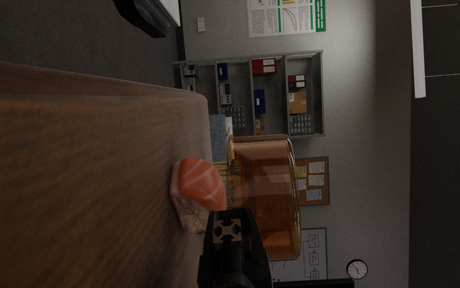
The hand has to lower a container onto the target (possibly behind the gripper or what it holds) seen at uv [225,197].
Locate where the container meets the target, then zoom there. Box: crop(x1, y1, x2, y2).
crop(190, 108, 370, 288)
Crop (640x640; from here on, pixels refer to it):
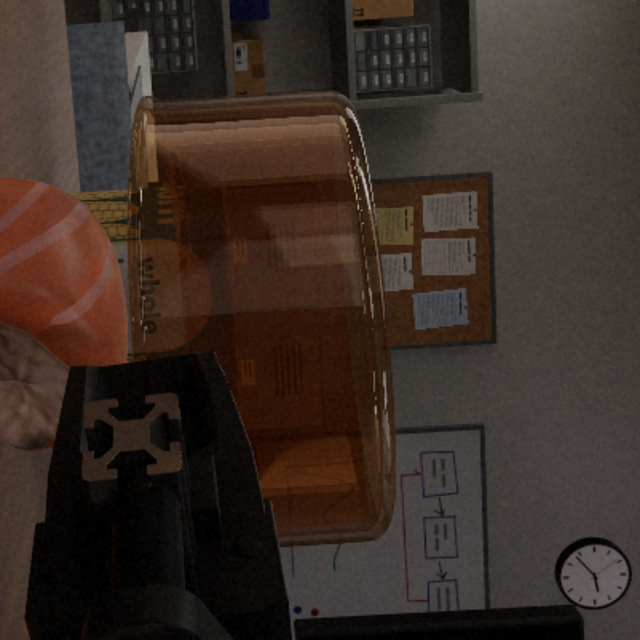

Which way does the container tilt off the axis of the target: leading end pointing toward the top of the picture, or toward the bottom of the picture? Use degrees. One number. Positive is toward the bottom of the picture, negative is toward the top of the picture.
0

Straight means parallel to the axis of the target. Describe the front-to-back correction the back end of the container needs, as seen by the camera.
Leaning away from the camera

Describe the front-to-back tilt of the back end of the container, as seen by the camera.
Leaning toward the camera

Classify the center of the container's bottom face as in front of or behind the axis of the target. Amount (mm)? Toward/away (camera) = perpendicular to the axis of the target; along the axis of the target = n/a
Can't tell exactly from this view: probably between 8.0 mm in front and 12.0 mm behind. A closer look or another angle would help.

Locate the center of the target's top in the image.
(125, 318)

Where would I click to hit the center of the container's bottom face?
(162, 318)

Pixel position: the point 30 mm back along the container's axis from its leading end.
(321, 309)

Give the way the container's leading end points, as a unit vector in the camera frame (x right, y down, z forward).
[-0.99, 0.08, 0.12]

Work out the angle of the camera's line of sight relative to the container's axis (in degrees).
83 degrees

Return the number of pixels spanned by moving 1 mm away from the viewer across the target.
0.3

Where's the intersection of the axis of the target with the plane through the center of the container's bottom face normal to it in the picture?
(161, 316)

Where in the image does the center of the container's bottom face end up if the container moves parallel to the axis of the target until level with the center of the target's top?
(126, 321)
